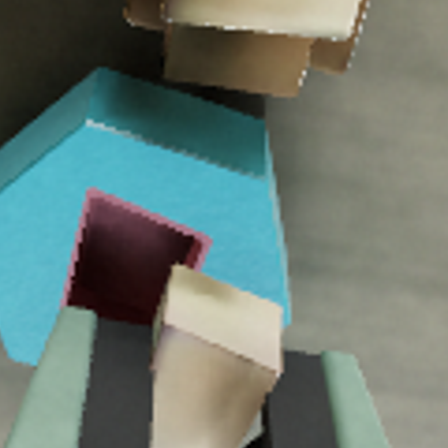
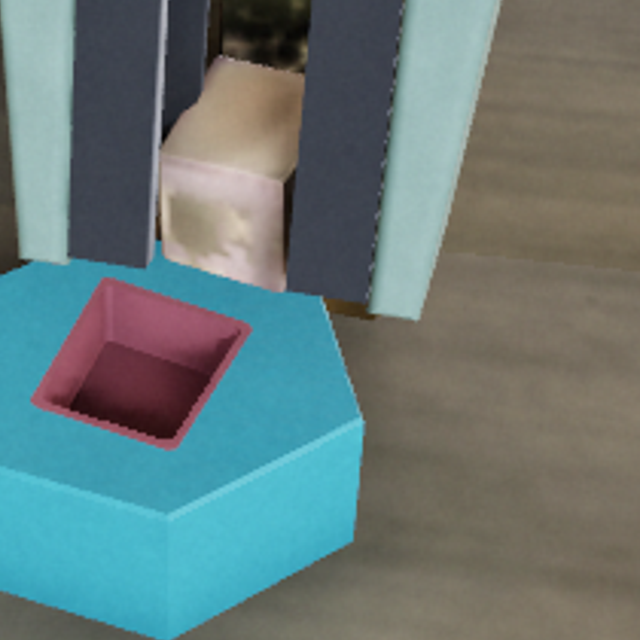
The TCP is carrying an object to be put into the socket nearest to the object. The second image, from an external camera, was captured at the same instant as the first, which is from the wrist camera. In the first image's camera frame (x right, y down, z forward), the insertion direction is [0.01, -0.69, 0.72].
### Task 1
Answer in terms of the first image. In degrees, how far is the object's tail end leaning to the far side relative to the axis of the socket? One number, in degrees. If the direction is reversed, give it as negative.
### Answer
2

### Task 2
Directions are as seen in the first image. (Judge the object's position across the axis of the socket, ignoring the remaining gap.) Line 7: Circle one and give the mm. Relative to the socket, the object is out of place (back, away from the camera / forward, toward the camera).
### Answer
Forward, toward the camera, 3.4 mm

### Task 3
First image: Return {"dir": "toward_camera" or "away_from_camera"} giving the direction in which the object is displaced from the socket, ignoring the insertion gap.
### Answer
{"dir": "toward_camera"}

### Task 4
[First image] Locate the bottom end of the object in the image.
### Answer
[202, 338]

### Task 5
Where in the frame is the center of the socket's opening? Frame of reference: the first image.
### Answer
[127, 275]

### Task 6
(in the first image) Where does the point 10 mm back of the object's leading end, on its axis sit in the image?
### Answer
[200, 394]

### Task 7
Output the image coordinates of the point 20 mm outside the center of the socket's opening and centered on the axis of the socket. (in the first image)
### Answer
[113, 370]

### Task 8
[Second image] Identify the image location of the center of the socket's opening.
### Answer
[137, 359]

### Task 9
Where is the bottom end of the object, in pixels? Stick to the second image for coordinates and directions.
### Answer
[249, 221]

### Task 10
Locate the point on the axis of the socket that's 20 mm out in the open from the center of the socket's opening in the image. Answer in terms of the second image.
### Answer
[137, 197]

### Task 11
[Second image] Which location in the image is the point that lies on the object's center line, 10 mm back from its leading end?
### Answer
[253, 136]

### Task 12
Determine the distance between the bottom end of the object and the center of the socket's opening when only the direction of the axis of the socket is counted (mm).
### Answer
16.2

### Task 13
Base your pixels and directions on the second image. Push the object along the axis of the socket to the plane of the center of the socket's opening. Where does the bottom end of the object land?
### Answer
[243, 349]

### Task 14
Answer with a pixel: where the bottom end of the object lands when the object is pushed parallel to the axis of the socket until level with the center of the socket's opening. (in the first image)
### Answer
[206, 263]

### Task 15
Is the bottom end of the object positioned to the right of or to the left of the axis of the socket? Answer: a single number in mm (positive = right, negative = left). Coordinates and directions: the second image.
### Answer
11.1

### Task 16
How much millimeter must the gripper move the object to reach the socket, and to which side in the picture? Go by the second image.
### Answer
11.1 mm to the left
